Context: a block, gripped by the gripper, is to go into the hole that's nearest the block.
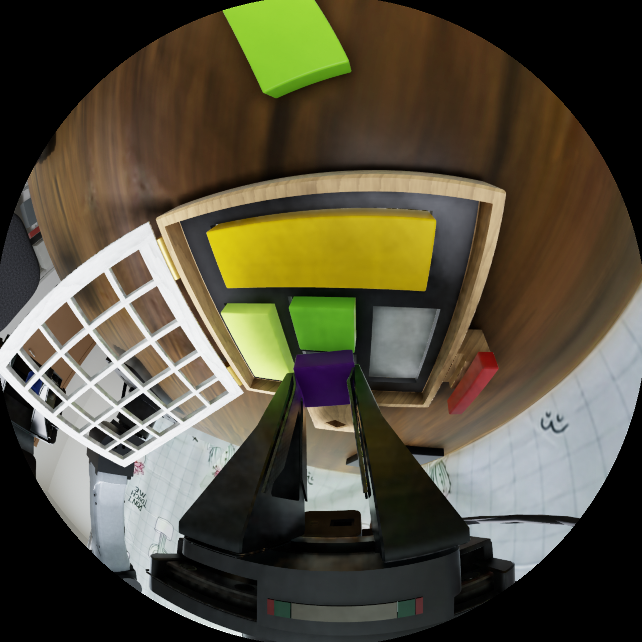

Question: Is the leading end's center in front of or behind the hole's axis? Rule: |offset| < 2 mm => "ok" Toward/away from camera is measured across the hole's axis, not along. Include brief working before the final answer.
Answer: Leading end at (327, 372), hole at (331, 368)
Gap along the axis ≈ 11.4 mm
Pushed straight in, it lands at (331, 355)
Its miss has a component of 13.2 px toward the viewer
Scale that way ≈ 1.04 px/mm
Offset = 13.2 / 1.04 = 12.7 mm
Answer: In front
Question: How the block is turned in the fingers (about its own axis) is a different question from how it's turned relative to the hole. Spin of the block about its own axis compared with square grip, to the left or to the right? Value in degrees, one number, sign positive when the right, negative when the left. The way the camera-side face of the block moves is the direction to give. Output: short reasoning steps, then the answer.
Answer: Across its leading end, its midline runs from (301, 374) to (354, 370)
Square in the fingers, that would run from (301, 375) to (354, 369)
So it's rolled about 1° to the right
Answer: 1
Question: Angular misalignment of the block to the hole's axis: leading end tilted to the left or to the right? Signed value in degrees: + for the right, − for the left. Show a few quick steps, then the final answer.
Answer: Leading end at (327, 372)
10 mm back along its center line: (327, 386)
If it were straight, that would be at (324, 389)
The difference has a component of 2.3 px to the right
At about 2.09 px/mm, that's 2.3 / 2.09 = 1.1 mm
Its back end leans asin(1.1 / 10) = 6° that way, so its leading end points to the left
Answer: -6
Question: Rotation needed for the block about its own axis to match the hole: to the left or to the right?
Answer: Right
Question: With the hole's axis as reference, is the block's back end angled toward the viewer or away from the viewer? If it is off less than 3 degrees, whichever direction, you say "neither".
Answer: Toward
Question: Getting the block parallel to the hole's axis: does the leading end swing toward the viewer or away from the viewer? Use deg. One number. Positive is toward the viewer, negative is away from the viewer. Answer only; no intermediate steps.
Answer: 16
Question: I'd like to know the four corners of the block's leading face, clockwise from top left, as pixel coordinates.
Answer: (296, 353), (352, 348), (356, 388), (306, 392)
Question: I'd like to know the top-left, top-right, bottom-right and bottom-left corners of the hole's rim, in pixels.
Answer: (301, 350), (356, 354), (356, 384), (310, 380)
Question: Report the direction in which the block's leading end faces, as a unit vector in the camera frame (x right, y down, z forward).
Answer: [0.05, -0.47, 0.88]
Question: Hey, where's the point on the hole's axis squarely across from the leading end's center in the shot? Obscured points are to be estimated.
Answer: (327, 385)
